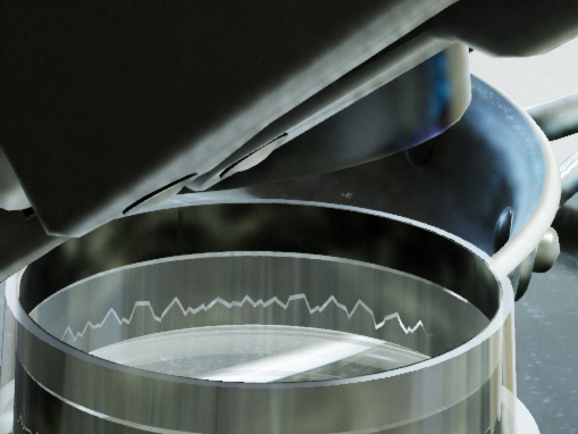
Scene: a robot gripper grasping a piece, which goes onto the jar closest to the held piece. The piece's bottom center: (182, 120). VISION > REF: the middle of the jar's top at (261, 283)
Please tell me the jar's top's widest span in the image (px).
511
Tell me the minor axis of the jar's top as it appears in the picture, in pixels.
190
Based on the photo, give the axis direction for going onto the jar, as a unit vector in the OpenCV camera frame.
[-0.04, 0.93, 0.36]
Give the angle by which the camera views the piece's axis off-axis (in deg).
76.8
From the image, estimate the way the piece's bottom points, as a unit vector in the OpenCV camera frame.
[0.06, 0.95, 0.29]
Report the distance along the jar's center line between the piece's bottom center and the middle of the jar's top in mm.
15 mm
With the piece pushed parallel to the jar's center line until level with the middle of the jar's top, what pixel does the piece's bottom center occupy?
(182, 271)
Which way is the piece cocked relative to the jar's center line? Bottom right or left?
right
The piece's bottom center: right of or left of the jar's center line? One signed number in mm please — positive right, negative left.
-8
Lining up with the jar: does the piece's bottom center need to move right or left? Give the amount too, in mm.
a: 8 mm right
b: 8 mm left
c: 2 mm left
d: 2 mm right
a
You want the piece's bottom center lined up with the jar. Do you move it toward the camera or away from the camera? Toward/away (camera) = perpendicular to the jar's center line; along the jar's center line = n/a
toward
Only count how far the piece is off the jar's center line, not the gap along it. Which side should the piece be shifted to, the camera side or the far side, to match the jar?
The camera side, 3 mm.
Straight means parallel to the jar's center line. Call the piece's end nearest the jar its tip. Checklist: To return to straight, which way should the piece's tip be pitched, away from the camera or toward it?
The tip should be pitched 4.5° away from the camera.
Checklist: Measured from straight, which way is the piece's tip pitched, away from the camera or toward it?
The tip is pitched 4.5° toward the camera.
